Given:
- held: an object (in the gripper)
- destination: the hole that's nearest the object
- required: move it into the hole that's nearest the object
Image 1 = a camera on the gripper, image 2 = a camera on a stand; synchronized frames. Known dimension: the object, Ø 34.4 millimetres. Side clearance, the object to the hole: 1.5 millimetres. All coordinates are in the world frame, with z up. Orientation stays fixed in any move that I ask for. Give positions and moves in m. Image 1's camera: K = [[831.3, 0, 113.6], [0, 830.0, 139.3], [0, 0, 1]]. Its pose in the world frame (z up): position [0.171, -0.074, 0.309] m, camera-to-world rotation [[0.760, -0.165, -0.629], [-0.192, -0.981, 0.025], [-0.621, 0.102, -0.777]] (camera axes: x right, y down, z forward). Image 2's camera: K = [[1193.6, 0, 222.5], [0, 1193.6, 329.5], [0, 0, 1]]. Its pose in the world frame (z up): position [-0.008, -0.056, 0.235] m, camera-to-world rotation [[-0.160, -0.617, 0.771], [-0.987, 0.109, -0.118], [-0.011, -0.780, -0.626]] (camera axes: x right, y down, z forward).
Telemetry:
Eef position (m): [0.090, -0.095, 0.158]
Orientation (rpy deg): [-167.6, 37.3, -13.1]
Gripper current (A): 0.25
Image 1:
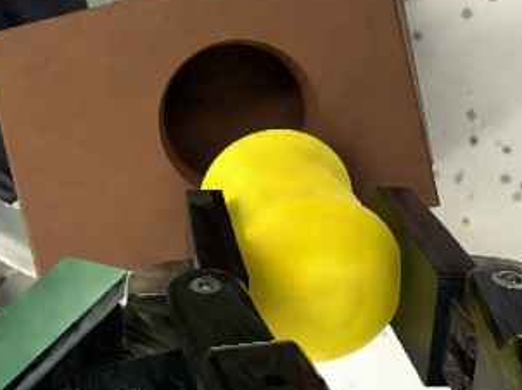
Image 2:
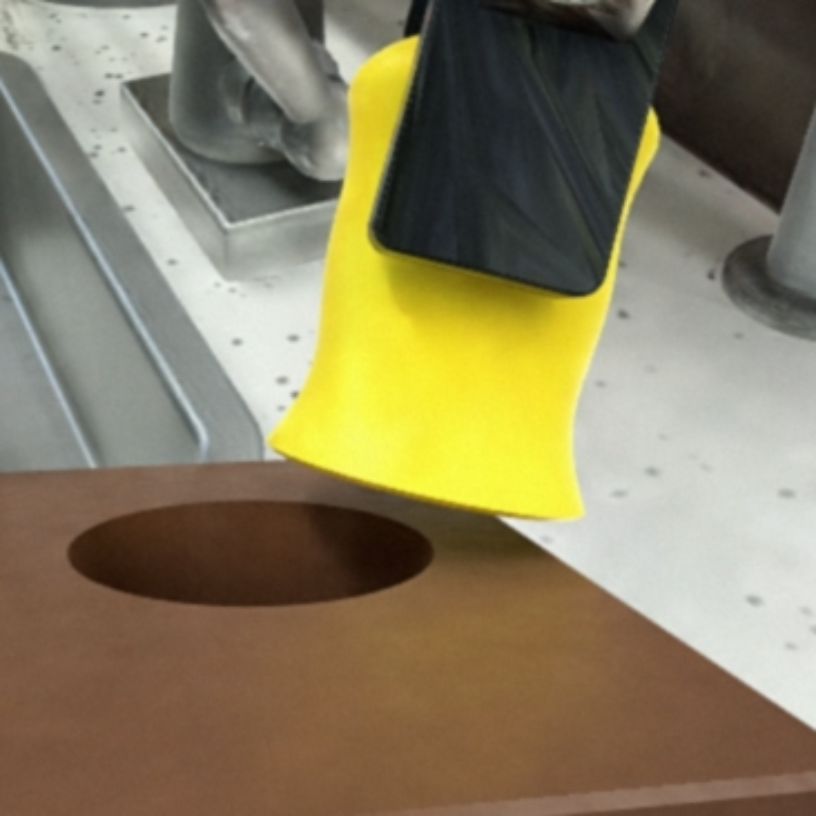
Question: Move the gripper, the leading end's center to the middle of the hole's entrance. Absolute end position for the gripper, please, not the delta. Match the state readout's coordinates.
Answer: [0.084, -0.075, 0.157]
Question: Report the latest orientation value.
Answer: [-167.6, 37.3, -13.1]
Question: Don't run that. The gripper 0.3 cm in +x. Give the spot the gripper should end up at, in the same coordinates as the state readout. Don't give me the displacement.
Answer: [0.093, -0.095, 0.158]
